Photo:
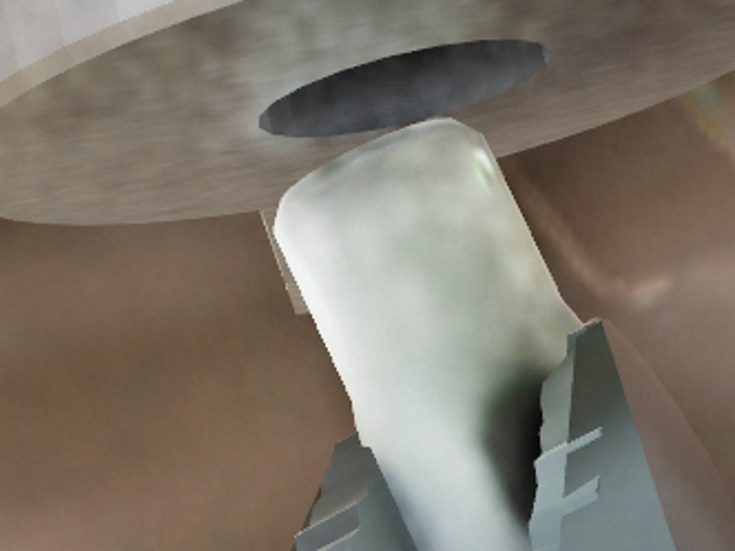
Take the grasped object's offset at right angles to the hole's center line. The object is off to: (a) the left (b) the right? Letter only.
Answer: a
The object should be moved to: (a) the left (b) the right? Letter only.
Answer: b
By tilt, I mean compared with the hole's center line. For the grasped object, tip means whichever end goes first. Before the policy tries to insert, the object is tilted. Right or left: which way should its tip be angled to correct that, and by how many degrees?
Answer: Right, 11 degrees
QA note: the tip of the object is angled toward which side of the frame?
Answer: Left
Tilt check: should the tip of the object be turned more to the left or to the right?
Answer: right
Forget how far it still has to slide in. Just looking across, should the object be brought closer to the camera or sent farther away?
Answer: closer
